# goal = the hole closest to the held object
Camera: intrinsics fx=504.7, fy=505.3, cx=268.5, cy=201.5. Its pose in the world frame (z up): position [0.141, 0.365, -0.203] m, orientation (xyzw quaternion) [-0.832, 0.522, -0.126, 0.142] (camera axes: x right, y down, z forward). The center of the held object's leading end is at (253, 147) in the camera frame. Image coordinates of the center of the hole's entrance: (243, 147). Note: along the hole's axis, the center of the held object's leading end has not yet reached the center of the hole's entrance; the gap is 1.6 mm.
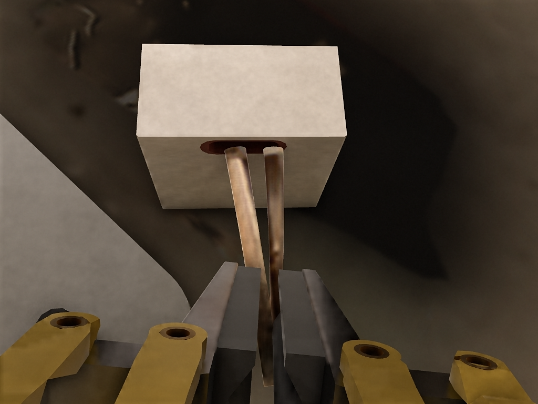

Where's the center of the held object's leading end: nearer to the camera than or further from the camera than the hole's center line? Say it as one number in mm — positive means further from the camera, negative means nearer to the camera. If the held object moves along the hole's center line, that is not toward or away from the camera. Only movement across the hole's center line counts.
-2.7
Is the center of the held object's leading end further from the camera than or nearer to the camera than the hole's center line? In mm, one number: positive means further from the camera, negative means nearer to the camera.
-2.7
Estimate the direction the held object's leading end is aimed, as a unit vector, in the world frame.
[0.86, 0.52, -0.04]
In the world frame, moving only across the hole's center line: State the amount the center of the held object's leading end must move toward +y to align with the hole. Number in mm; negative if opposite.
3.3
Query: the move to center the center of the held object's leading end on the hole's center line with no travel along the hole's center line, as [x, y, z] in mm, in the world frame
[-1.7, 3.3, -2.8]
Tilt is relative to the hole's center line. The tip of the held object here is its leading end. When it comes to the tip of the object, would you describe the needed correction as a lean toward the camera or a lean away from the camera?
Toward
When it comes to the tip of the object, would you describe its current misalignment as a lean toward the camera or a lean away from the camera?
Away
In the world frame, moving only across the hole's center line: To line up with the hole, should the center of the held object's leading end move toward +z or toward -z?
-z
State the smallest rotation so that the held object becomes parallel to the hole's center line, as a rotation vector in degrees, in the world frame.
[1, -2, -4]
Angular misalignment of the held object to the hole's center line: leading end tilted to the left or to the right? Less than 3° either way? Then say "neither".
left
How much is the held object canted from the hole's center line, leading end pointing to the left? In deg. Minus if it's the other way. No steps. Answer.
4
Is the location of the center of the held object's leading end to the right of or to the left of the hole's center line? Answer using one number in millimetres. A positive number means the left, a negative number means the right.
-3.8
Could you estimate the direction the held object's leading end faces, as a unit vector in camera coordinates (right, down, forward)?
[-0.10, -0.91, 0.40]
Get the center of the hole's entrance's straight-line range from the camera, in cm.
19.3 cm
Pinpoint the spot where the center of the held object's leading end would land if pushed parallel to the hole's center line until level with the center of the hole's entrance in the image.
(253, 143)
